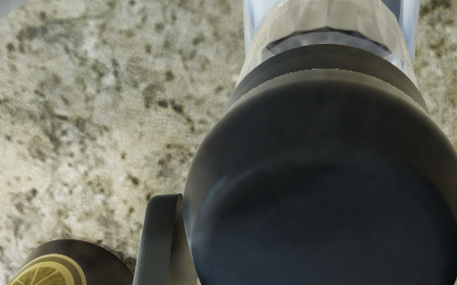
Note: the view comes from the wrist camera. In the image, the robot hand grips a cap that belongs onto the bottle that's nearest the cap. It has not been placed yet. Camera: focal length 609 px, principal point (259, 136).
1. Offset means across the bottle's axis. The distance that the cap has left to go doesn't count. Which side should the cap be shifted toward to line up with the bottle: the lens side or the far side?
the lens side
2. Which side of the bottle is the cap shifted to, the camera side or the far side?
The far side, 2.9 mm.
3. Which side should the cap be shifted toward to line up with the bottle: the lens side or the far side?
the lens side
